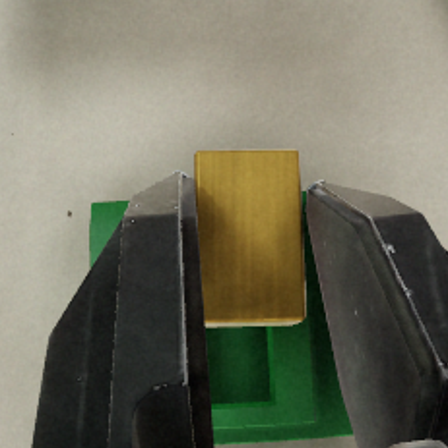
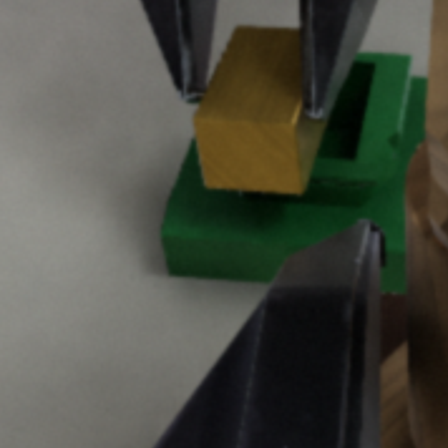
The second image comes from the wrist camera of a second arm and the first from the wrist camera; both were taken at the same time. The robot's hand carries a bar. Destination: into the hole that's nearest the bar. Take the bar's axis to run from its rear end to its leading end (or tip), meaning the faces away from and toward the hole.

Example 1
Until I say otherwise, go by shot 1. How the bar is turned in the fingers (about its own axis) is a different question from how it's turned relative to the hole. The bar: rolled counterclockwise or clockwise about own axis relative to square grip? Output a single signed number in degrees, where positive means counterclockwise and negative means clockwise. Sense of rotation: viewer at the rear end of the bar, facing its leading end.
-3
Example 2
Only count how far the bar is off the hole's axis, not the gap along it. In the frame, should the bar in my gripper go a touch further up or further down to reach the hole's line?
down
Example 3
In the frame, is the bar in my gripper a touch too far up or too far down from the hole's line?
up
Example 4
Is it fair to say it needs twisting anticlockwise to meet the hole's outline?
Yes
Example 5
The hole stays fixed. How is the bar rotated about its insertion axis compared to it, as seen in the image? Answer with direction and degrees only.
clockwise 2 degrees
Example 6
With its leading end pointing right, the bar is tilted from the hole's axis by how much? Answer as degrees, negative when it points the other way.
-2
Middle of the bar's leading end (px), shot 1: (244, 247)
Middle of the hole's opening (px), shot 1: (218, 326)
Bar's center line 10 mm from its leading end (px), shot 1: (248, 238)
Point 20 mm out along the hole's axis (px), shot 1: (216, 318)
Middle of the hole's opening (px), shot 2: (316, 105)
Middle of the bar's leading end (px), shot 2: (273, 142)
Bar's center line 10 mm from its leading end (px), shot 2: (266, 92)
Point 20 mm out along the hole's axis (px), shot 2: (308, 6)
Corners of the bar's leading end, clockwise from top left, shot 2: (245, 92), (336, 98), (304, 198), (203, 190)
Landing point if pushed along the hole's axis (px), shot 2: (273, 151)
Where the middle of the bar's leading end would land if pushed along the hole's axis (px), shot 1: (244, 249)
